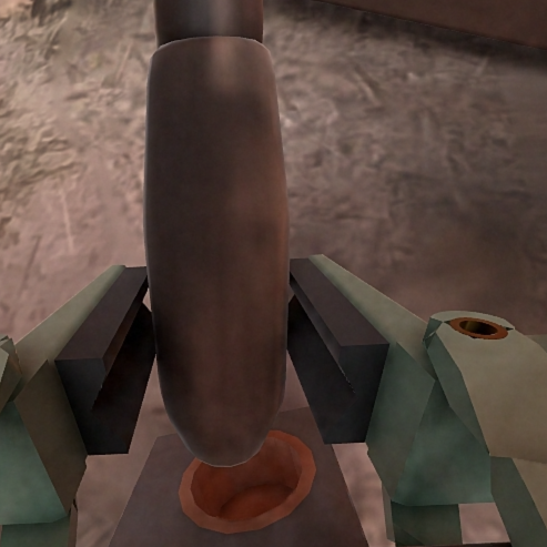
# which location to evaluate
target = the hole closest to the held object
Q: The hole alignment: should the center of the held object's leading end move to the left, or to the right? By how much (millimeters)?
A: Right, 3.0 mm

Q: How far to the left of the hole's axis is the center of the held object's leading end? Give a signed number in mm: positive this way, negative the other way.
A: 3.0

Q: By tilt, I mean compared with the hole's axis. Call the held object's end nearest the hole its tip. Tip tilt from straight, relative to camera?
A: 16.3° away from the camera.

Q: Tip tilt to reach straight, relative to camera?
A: 16.3° toward the camera.

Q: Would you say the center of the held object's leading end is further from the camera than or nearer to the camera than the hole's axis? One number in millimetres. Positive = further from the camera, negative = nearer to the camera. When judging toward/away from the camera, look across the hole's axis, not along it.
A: 0.9

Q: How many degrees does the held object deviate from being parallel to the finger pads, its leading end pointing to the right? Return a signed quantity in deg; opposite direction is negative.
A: -0.6

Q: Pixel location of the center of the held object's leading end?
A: (224, 436)

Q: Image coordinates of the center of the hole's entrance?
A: (244, 471)

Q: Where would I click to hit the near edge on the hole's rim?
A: (260, 515)

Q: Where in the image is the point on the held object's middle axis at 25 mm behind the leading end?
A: (222, 382)

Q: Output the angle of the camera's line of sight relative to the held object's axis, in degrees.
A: 41.7°

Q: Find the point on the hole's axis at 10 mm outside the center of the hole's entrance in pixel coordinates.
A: (237, 449)

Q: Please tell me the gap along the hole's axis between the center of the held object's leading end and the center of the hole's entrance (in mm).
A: 16.4 mm

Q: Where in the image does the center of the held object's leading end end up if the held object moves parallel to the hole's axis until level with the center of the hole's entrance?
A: (236, 472)
